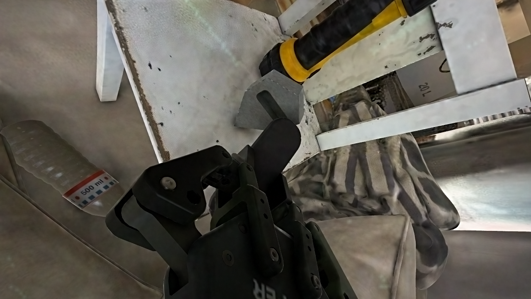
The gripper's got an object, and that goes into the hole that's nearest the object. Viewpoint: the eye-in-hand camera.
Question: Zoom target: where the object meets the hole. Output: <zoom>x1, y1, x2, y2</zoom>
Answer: <zoom>230, 50, 370, 190</zoom>
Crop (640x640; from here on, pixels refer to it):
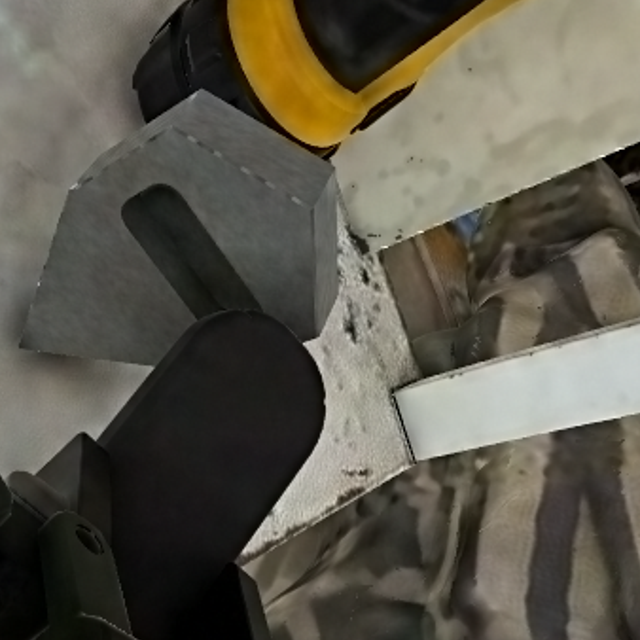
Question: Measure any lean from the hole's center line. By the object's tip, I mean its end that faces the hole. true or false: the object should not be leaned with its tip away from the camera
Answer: false
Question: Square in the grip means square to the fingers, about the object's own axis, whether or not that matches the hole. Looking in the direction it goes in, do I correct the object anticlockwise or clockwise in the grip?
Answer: anticlockwise
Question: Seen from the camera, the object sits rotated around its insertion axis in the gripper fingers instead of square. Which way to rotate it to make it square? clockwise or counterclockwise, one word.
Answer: counterclockwise
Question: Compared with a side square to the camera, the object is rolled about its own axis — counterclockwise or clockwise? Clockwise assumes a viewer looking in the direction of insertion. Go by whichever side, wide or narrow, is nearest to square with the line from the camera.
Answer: Clockwise
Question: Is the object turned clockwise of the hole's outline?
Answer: No.
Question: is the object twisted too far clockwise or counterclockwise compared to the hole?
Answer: counterclockwise
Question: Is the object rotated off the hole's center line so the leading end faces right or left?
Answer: Right
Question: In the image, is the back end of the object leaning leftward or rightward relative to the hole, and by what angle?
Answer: Leftward, 8°
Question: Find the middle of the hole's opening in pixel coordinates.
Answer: (193, 265)
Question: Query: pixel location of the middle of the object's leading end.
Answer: (288, 340)
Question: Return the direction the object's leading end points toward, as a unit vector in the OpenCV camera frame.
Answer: [0.59, -0.76, 0.27]
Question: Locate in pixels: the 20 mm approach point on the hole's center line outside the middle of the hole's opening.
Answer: (157, 320)
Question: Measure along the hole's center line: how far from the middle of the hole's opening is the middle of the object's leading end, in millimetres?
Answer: 6.2 mm
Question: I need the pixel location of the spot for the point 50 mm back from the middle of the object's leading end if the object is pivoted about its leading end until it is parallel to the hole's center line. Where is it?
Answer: (206, 508)
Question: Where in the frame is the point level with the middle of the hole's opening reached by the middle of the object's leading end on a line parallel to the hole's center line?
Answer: (297, 322)
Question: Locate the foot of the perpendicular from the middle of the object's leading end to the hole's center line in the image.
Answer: (182, 281)
